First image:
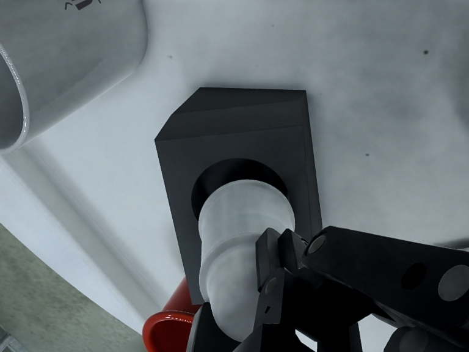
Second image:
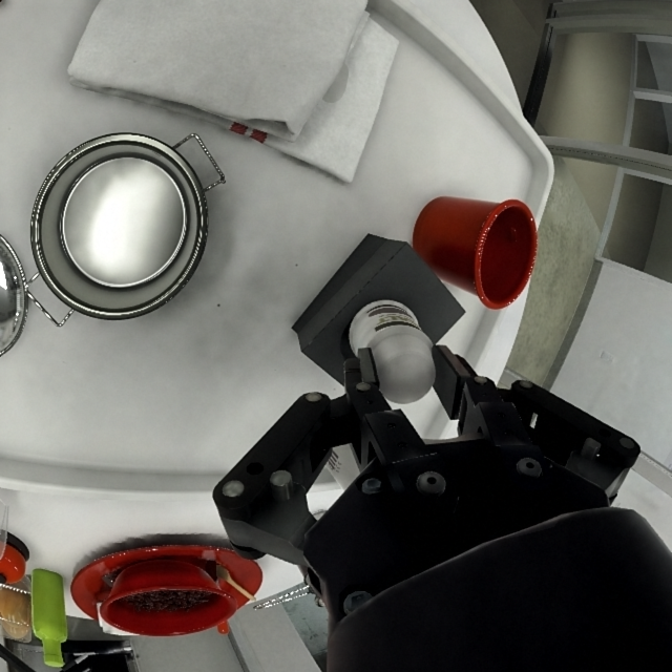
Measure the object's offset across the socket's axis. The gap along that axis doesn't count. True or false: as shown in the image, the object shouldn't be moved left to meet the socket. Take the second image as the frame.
False
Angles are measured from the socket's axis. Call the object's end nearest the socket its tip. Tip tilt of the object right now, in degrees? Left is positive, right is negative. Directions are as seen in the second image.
-8.5°
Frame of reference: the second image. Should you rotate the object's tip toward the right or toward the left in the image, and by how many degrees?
Toward the left, 8.5°
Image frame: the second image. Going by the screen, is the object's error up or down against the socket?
The error is up on the screen.
